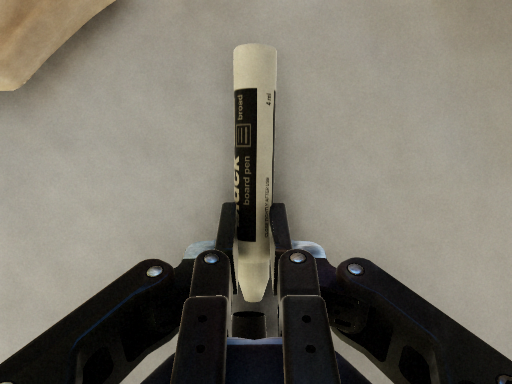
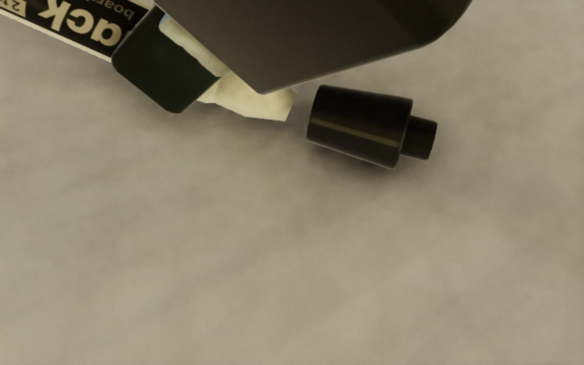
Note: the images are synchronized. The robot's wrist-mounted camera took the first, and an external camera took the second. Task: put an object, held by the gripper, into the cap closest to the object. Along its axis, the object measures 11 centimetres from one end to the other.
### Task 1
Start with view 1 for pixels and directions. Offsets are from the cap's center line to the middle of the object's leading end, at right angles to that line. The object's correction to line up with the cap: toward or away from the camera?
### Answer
Toward

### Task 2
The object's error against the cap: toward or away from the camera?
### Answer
Away

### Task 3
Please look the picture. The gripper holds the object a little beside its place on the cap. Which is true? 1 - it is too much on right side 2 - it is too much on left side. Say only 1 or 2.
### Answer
1

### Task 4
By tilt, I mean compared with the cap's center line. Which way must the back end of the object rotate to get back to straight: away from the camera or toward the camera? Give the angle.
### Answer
Away from the camera, 14.1°
